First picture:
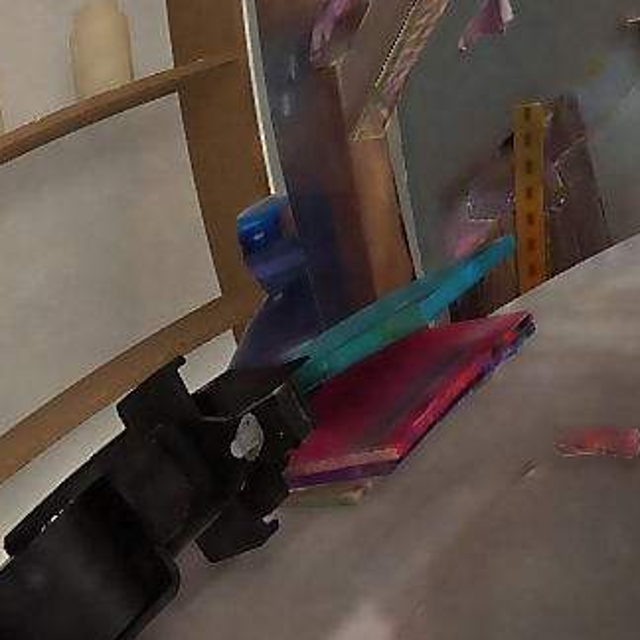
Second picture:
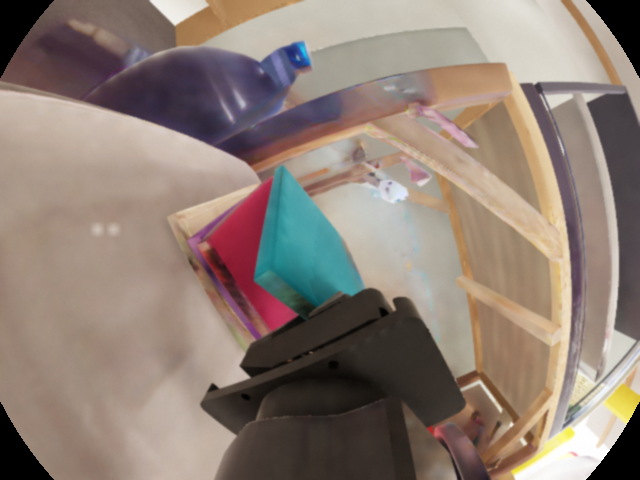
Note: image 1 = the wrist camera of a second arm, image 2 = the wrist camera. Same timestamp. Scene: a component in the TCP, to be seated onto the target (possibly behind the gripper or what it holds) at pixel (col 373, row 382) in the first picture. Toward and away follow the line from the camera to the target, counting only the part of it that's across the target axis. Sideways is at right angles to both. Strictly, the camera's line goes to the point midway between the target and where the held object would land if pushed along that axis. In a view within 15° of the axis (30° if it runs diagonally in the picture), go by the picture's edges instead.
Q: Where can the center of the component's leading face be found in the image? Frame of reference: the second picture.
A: (320,256)
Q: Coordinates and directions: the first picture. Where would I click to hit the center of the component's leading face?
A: (367,337)
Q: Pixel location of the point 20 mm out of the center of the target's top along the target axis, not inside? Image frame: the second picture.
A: (304,251)
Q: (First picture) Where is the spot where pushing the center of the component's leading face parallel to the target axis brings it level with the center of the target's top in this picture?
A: (379,384)
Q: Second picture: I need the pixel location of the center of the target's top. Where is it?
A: (286,257)
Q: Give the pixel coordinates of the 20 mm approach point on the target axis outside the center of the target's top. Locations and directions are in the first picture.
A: (366,355)
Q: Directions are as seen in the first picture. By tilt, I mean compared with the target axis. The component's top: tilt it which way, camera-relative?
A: Toward the camera.
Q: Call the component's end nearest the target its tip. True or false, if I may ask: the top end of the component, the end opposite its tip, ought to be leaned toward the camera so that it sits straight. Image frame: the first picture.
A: True
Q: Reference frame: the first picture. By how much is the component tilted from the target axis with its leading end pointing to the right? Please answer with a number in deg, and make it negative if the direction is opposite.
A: 11
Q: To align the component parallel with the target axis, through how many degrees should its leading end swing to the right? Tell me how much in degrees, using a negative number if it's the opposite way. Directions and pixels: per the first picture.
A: -11
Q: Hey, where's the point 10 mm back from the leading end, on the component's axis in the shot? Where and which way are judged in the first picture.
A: (361,324)
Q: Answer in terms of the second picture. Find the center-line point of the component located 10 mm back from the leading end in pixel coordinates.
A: (328,250)
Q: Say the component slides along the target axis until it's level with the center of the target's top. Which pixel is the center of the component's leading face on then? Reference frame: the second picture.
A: (289,266)
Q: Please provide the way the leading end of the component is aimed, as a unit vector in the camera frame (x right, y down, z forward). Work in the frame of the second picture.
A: [-0.82, 0.53, 0.20]
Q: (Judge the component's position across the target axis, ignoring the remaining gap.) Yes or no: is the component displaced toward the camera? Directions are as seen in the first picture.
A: Yes
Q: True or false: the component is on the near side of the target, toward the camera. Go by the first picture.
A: True
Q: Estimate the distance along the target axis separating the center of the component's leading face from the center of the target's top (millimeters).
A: 33 mm
